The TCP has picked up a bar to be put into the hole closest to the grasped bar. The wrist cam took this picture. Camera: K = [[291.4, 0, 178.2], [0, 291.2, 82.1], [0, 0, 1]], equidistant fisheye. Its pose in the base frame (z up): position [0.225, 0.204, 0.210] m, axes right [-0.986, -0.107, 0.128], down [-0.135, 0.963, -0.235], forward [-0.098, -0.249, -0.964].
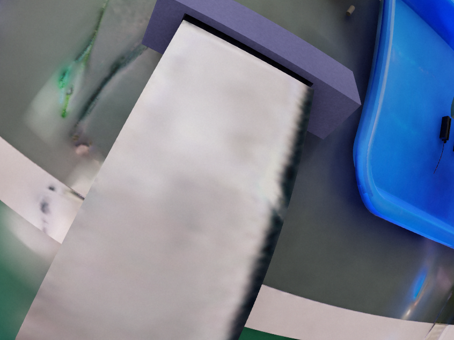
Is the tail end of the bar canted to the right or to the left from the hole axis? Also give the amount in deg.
Left, 5 degrees

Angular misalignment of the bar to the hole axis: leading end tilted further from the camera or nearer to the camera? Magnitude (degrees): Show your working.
Leading end at (250, 57)
50 mm back along its center line: (219, 144)
If it were straight, that would be at (235, 127)
The difference has a component of 25.2 px further from the camera
At about 1.64 px/mm, that's 25.2 / 1.64 = 15.4 mm
Its tail end leans asin(15.4 / 50) = 18° that way, so its leading end points nearer to the camera
Final answer: Nearer, 18 degrees

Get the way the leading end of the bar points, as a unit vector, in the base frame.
[-0.32, -0.92, -0.24]

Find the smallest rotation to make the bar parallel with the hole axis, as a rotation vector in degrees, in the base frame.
[18, -6, -1]

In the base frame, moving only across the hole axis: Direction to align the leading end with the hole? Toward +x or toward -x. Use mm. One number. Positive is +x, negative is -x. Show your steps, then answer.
Move to the right ≈ -0.9 mm, along [-0.95, 0.16, 0.28]
Move further from the camera ≈ -0.3 mm, along [-0.13, 0.59, -0.80]
x: -0.9 × -0.95 + -0.3 × -0.13 = 0.9 mm
Final answer: +0.9
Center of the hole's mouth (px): (249, 52)
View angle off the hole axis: 32 degrees
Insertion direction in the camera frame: [0.31, -0.59, 0.74]
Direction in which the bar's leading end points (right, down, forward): [0.39, -0.78, 0.49]
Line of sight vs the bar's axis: 51 degrees
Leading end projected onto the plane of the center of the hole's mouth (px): (251, 53)
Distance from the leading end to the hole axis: 0.9 mm
